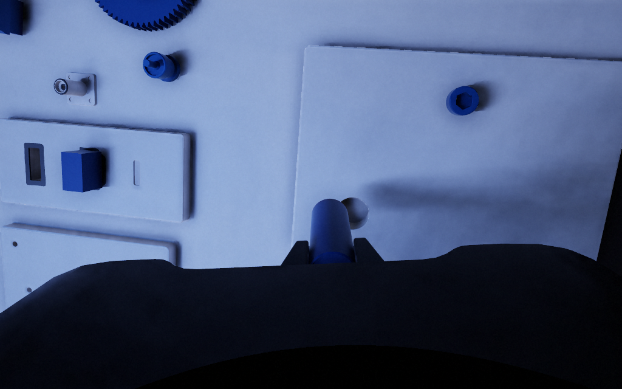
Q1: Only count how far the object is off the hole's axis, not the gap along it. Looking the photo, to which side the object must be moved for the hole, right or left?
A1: Right

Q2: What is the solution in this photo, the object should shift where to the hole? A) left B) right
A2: B

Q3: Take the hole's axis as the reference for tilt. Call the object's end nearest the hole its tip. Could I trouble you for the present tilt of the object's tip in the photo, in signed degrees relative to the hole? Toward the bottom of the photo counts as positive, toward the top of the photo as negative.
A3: -9°

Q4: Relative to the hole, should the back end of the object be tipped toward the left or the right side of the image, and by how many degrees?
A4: Toward the left side, 7 degrees

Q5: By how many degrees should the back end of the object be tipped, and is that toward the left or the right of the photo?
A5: 7°, toward the left.

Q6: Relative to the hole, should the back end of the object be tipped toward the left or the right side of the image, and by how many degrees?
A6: Toward the left side, 7 degrees

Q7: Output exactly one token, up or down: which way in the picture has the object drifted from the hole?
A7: up
